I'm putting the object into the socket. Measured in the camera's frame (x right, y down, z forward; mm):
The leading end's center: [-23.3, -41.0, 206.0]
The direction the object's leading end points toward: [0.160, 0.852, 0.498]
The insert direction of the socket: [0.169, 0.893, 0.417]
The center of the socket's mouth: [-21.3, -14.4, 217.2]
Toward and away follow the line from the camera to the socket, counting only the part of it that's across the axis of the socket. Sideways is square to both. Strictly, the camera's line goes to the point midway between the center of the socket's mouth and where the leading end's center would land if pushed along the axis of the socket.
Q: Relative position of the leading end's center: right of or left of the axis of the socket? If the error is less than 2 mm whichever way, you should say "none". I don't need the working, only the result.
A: Right
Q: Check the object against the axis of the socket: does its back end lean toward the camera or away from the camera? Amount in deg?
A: 5° toward
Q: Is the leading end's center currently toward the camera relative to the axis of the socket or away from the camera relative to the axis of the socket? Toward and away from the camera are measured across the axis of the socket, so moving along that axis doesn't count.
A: Away
